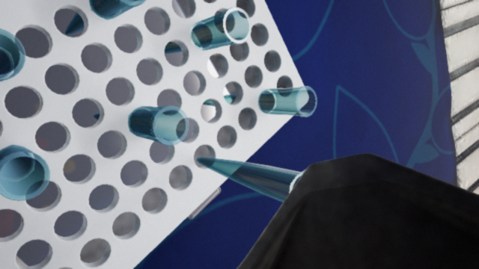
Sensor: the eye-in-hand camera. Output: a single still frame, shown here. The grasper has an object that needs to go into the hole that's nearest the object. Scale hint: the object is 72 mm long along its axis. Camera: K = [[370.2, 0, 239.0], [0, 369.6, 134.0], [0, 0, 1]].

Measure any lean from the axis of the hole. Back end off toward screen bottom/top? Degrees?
Toward screen bottom, 2°
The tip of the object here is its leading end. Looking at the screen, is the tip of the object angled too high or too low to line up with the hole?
Too high
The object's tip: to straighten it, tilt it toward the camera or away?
Toward, by 5°.
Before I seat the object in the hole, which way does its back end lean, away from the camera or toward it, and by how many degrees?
Toward the camera, by 5 degrees.
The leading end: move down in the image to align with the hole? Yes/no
no
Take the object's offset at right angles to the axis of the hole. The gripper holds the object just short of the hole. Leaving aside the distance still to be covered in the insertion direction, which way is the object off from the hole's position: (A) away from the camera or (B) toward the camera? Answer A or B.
B
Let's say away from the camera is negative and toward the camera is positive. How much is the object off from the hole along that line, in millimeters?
+2.3 mm
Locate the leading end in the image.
[198, 159]
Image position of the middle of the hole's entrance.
[204, 156]
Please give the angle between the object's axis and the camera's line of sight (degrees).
25°
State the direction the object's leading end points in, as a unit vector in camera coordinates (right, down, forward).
[-0.50, -0.06, 0.86]
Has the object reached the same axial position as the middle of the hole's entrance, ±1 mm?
yes
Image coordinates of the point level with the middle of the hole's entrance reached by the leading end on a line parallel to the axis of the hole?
[198, 159]
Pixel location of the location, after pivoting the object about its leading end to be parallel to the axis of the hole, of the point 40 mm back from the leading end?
[283, 179]
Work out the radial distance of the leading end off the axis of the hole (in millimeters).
2.6 mm
